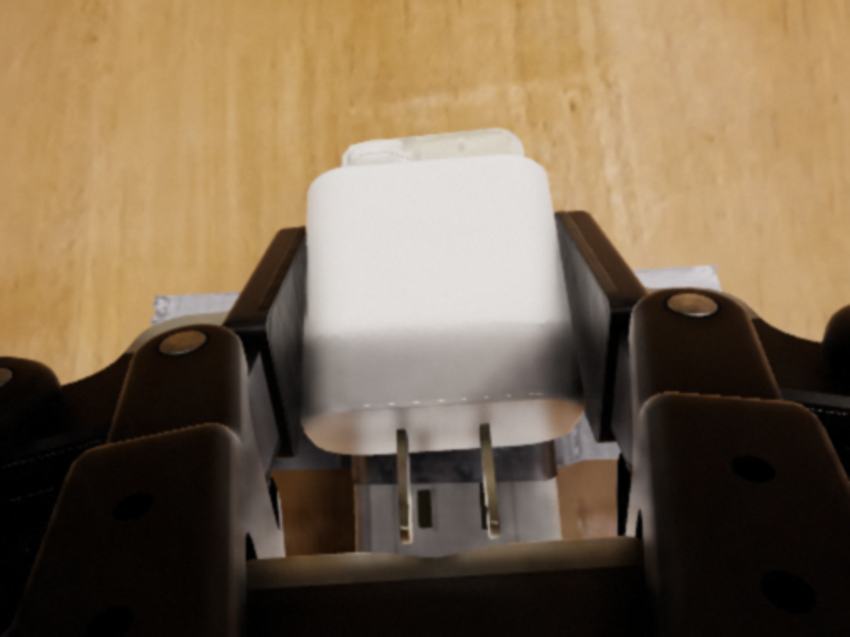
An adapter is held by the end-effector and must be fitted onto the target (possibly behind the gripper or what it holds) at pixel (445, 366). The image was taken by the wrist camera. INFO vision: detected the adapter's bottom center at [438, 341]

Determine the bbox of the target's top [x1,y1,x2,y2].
[350, 249, 551, 489]

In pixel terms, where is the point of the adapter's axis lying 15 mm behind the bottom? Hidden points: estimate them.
[435, 307]

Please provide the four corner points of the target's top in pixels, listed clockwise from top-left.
[350, 263], [531, 249], [551, 481], [354, 489]

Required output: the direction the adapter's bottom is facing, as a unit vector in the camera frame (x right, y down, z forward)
[0.05, 0.42, 0.91]

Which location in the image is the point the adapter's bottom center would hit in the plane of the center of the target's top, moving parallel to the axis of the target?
[443, 352]

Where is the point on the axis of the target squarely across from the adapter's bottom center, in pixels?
[440, 357]

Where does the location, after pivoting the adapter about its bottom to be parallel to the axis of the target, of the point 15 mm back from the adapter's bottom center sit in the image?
[430, 324]

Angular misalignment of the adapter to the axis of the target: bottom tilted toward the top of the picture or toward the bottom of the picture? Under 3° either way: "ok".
Down

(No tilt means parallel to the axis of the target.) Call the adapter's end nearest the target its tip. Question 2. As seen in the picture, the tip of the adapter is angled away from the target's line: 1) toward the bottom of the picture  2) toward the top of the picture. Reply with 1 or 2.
1

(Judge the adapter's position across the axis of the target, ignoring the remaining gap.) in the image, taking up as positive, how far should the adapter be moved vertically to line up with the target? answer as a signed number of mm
-3 mm

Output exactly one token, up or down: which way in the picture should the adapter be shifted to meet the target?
down

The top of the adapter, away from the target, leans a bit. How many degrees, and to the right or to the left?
3° to the right

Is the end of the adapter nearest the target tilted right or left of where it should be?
left
